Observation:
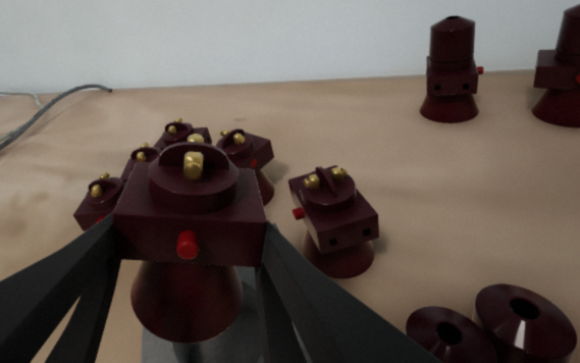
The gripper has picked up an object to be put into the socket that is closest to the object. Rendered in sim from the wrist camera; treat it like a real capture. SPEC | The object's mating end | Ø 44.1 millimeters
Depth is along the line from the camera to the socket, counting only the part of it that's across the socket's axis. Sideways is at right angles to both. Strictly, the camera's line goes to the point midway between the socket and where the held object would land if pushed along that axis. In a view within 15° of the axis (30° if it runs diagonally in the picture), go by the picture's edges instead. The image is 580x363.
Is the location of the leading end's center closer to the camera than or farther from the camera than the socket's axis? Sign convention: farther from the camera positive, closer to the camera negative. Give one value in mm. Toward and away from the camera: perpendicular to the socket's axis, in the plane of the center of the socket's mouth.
-2.5
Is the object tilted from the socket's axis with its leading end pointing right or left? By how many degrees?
left, 21 deg
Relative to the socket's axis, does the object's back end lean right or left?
right
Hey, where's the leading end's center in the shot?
(187, 288)
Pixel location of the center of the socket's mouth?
(219, 324)
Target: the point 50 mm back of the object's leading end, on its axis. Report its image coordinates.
(193, 179)
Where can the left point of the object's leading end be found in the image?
(131, 306)
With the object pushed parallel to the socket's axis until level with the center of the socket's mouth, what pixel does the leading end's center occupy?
(210, 336)
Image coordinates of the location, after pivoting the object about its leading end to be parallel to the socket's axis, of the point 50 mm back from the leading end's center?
(140, 194)
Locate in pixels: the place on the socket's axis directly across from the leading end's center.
(197, 276)
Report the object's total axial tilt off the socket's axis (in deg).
21 deg
